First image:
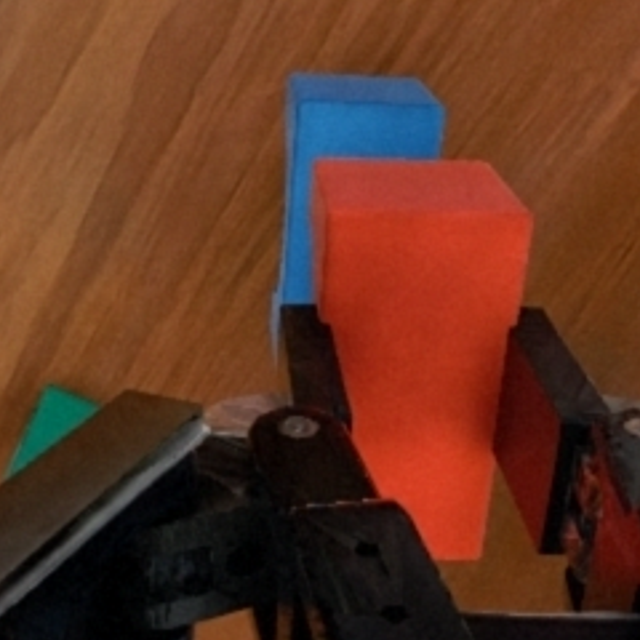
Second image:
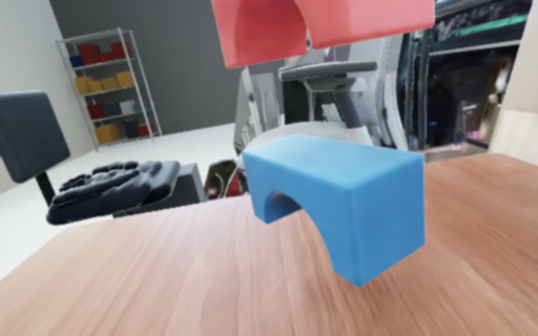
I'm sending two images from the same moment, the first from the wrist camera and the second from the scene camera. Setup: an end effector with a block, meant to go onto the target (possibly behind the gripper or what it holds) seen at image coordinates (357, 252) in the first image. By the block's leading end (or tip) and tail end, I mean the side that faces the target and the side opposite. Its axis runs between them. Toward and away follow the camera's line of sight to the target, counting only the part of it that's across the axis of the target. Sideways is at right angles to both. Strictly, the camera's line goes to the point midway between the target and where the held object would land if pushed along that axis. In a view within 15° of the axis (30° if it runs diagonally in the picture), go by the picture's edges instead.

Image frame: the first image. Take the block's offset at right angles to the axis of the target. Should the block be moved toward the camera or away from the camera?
toward the camera

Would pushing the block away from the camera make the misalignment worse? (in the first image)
Yes

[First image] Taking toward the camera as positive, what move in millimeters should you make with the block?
2.6 mm
